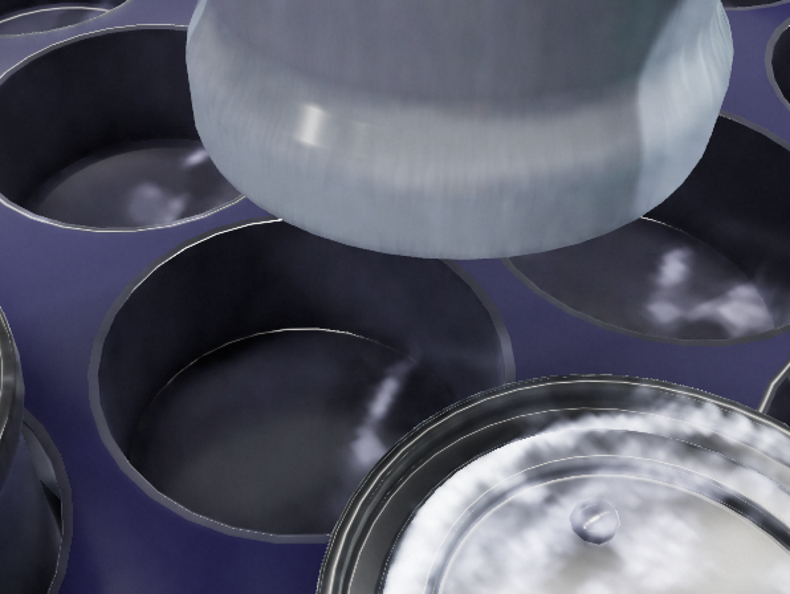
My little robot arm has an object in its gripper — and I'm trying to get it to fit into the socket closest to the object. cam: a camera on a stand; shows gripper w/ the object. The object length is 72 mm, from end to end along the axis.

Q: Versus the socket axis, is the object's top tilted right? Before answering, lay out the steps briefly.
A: Bottom at [443, 97]
10 mm back along its center line: [449, 30]
If it were straight, that would be at [452, 32]
The difference has a component of 2.9 px left
At about 7.59 px/mm, that's 2.9 / 7.59 = 0.4 mm
Its top leans asin(0.4 / 10) = 2° that way, so its bottom points right
So: No

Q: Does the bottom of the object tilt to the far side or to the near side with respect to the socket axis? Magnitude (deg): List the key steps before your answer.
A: If it were straight, the object would be seen about 55° from end-on
It's seen about 58° from end-on
Its top leans 58 - 55 = 3° to the far side, so its bottom points to the near side
So: 3° to the near side

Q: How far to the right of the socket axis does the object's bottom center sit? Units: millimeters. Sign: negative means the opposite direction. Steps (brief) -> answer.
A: Bottom at [443, 97], socket at [301, 355]
Gap along the axis ≈ 50.0 mm
Pushed straight in, it lands at [411, 329]
Its miss has a component of 107.8 px right
Scale that way ≈ 5.49 px/mm
Offset = 107.8 / 5.49 = 19.6 mm
So: 19.6

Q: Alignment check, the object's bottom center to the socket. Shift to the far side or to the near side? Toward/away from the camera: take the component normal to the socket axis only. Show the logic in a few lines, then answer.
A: Bottom at [443, 97], socket at [301, 355]
Gap along the axis ≈ 50.0 mm
Pushed straight in, it lands at [411, 329]
Its miss has a component of 33.2 px to the far side
Scale that way ≈ 4.18 px/mm
Offset = 33.2 / 4.18 = 7.9 mm
So: Near side

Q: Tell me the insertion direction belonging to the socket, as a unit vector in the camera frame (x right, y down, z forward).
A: [0.02, 0.61, 0.79]

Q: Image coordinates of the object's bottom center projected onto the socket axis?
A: [300, 125]
